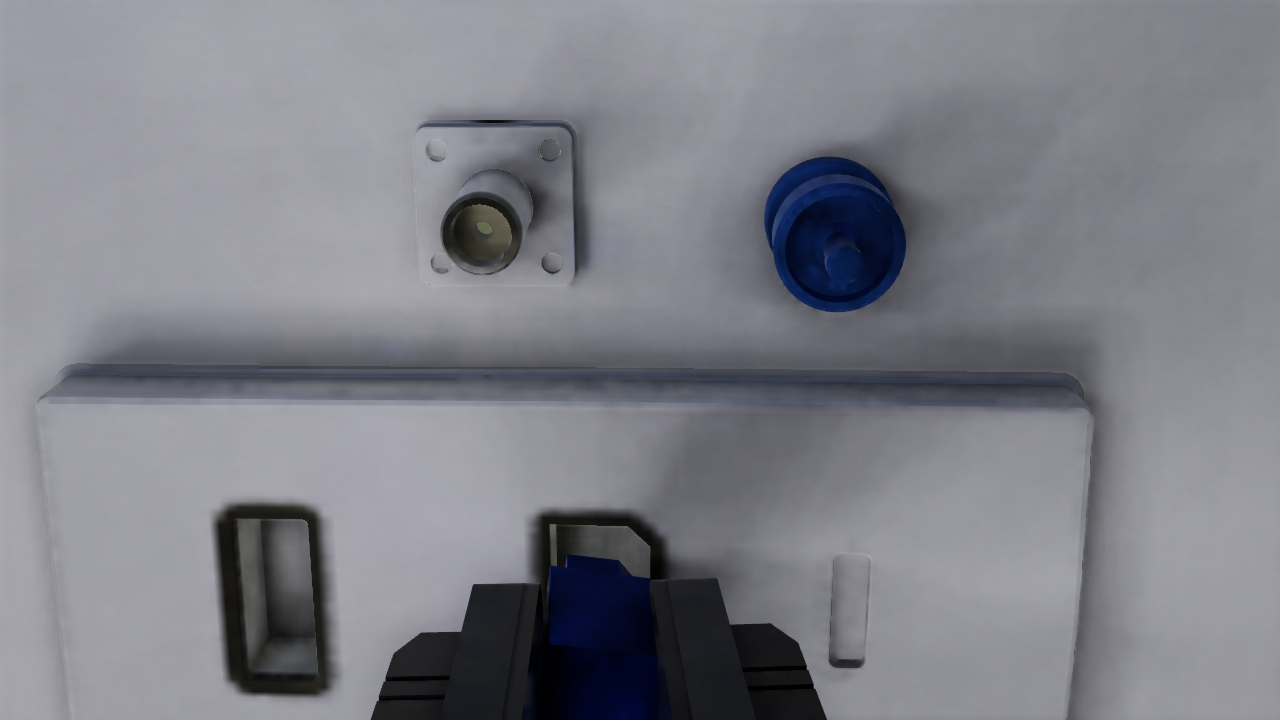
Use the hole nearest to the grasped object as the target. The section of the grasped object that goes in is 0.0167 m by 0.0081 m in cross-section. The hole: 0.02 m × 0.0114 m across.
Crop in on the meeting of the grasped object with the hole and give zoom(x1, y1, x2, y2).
zoom(410, 380, 750, 720)
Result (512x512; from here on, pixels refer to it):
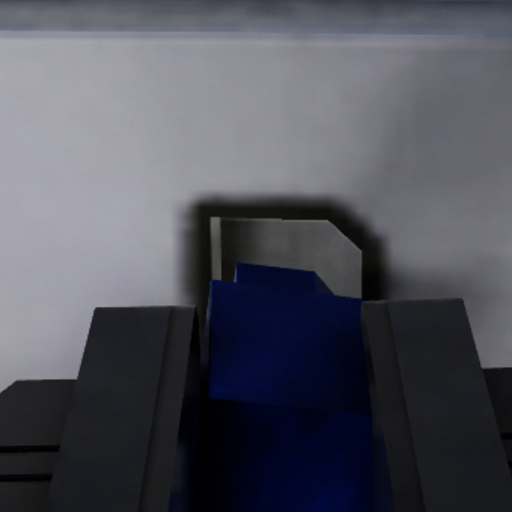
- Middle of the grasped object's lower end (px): x=274, y=369
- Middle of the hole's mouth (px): x=286, y=341
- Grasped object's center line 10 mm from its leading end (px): x=277, y=435
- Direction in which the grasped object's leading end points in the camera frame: [-0.05, -0.29, 0.95]
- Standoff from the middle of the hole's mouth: 3.7 mm
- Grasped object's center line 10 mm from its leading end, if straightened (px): x=266, y=434
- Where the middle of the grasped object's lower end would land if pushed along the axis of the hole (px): x=276, y=347

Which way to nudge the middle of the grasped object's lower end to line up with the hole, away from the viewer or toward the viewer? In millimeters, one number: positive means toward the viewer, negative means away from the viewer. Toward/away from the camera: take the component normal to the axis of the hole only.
0.6

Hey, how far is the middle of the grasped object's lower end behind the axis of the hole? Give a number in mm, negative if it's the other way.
0.6

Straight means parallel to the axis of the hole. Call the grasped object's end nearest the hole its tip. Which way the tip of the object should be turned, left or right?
It should be turned to the right.

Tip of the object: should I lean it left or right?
Right.

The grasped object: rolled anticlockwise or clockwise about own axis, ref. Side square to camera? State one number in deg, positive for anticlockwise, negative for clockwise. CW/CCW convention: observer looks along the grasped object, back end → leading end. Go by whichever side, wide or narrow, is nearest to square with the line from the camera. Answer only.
-10

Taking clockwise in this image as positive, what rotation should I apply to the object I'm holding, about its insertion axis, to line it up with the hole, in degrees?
-8°

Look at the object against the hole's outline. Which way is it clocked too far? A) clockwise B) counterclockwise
A
